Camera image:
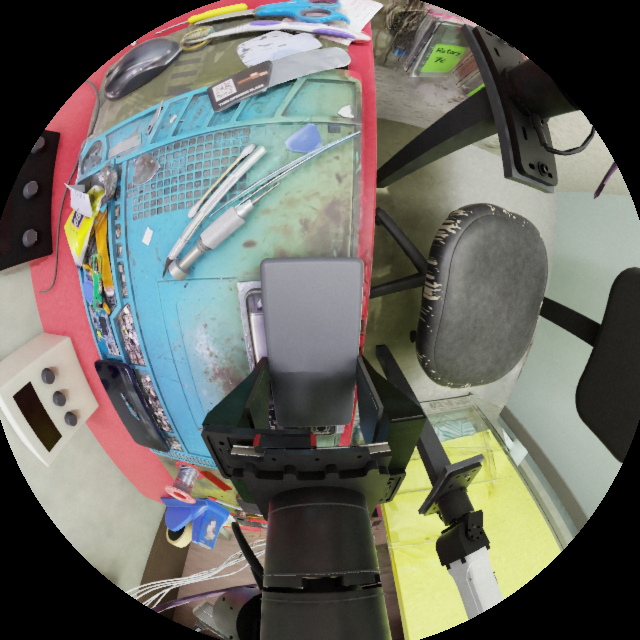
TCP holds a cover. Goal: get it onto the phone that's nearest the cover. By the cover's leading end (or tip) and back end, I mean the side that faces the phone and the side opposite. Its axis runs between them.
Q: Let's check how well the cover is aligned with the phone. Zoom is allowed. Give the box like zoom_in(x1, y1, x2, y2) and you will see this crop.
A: zoom_in(190, 270, 440, 520)
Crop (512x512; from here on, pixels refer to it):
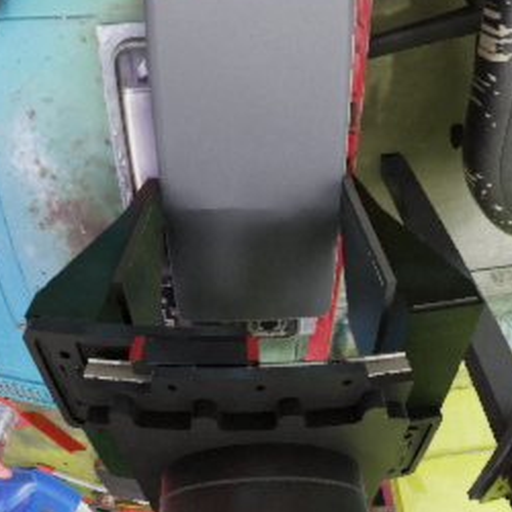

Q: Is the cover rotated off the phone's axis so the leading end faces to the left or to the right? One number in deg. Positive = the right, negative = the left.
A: -1

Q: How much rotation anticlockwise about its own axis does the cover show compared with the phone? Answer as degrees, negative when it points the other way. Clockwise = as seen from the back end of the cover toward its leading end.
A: -1

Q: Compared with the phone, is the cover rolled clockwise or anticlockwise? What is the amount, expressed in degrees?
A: Clockwise, 1°

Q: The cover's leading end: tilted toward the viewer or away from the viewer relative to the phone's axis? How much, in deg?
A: Away, 1°

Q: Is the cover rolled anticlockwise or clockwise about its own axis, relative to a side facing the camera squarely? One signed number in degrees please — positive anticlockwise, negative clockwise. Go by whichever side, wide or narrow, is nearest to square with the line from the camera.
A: -1

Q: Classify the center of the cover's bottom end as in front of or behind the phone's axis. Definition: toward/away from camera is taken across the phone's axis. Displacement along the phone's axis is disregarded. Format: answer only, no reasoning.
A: In front

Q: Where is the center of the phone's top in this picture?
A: (215, 193)

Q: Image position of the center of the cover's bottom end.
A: (252, 179)

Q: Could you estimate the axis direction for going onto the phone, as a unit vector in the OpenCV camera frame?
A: [-0.03, -0.37, 0.93]

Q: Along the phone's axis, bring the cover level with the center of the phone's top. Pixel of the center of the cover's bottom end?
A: (252, 172)
